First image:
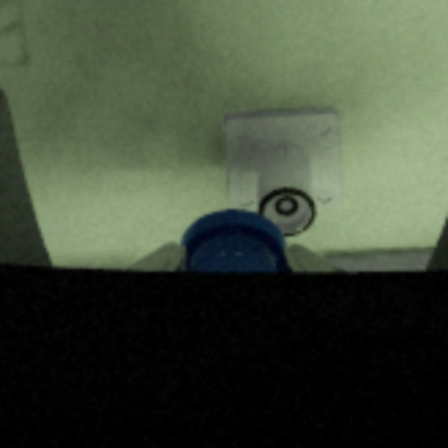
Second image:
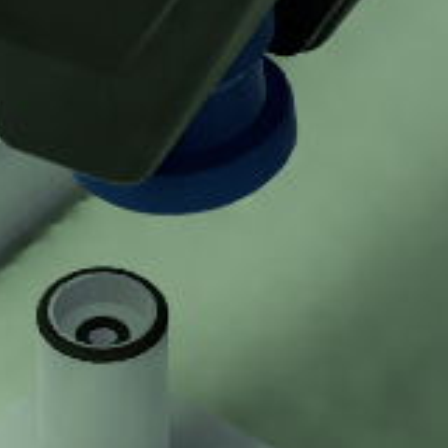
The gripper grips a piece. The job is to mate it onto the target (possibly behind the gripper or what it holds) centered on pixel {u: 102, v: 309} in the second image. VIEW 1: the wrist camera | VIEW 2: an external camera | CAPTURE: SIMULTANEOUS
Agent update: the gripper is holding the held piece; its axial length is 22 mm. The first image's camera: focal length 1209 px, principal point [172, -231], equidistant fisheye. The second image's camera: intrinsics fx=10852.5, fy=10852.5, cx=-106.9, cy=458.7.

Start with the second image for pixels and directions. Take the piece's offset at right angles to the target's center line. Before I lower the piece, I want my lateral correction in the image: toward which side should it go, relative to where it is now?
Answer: The left.

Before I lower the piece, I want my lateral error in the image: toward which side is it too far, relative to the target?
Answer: The right.

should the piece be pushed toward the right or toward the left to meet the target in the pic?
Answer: toward the left

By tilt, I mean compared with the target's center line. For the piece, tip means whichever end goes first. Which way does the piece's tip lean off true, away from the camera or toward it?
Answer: Toward

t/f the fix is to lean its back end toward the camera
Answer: true

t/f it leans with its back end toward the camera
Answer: false

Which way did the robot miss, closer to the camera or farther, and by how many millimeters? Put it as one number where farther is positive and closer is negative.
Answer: +6 mm

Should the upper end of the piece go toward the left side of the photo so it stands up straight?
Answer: No

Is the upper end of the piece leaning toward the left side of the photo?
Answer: Yes

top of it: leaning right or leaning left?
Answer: left
